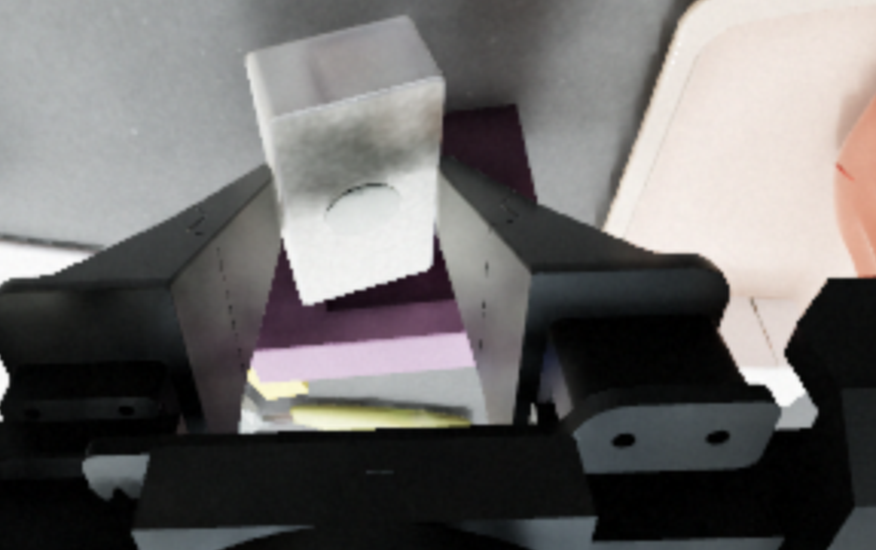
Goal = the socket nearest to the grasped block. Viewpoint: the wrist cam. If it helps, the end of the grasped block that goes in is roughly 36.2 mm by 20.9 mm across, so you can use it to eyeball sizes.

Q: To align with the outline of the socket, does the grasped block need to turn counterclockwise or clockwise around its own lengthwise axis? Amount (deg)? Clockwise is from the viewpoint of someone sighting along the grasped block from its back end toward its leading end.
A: Clockwise, 17°

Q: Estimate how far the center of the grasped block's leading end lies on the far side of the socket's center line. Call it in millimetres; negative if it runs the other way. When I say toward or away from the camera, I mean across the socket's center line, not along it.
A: -3

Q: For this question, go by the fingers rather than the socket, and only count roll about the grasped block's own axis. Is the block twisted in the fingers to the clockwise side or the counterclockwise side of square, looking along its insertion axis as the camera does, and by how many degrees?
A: the counterclockwise side, 17 degrees

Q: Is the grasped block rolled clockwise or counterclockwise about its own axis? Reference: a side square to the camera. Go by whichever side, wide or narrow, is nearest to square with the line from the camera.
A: Counterclockwise

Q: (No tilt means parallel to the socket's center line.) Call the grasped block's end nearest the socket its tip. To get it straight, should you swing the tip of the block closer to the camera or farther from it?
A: closer

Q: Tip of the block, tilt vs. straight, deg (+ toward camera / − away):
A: -5°
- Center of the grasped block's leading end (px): (356, 257)
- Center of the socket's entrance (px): (386, 267)
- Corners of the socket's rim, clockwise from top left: (317, 239), (453, 225), (462, 299), (314, 313)
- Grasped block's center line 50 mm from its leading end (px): (347, 133)
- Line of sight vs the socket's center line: 37°
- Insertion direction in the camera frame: [0.16, 0.64, 0.75]
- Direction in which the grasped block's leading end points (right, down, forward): [0.04, 0.59, 0.80]
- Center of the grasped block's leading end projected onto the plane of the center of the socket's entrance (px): (363, 282)
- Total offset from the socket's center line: 8 mm
